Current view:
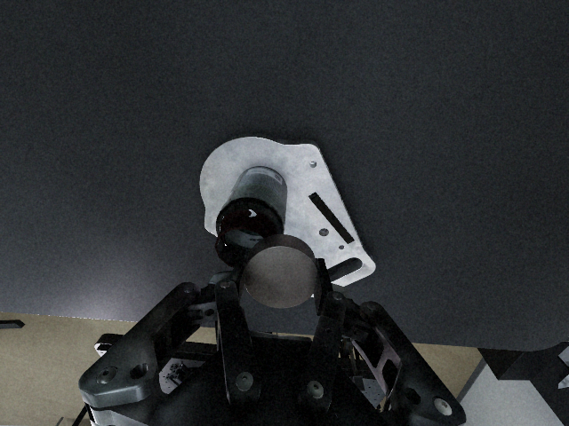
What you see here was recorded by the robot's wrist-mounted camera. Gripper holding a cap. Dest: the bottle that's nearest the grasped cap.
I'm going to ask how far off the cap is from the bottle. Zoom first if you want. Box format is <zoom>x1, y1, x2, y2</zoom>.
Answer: <zoom>160, 170, 410, 420</zoom>
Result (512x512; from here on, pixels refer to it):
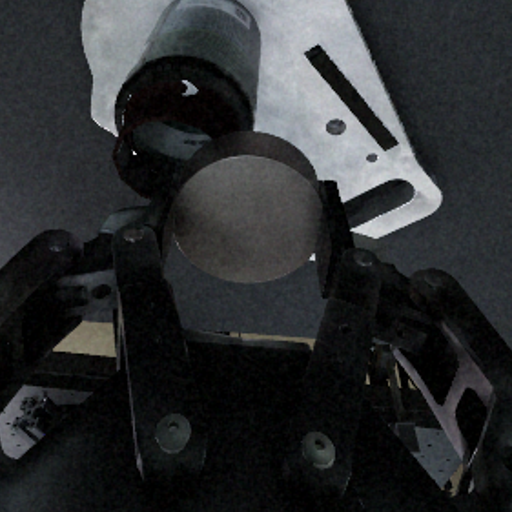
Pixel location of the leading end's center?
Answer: (248, 193)
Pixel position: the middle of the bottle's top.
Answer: (171, 164)
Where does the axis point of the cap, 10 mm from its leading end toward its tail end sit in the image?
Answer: (248, 209)
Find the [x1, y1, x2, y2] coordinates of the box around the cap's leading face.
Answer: [178, 131, 319, 250]
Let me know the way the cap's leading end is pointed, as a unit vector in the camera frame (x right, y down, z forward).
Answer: [0.00, -0.36, 0.93]
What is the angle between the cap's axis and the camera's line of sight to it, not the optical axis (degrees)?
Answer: 34.0
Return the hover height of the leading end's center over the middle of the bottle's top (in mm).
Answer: 9.5
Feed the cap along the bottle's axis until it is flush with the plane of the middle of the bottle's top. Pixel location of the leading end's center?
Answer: (250, 176)
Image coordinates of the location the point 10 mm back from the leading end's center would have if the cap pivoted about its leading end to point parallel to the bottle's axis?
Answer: (247, 213)
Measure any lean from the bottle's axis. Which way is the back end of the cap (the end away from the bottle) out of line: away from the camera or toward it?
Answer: Toward it
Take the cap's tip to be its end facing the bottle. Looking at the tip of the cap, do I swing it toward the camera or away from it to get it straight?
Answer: Toward
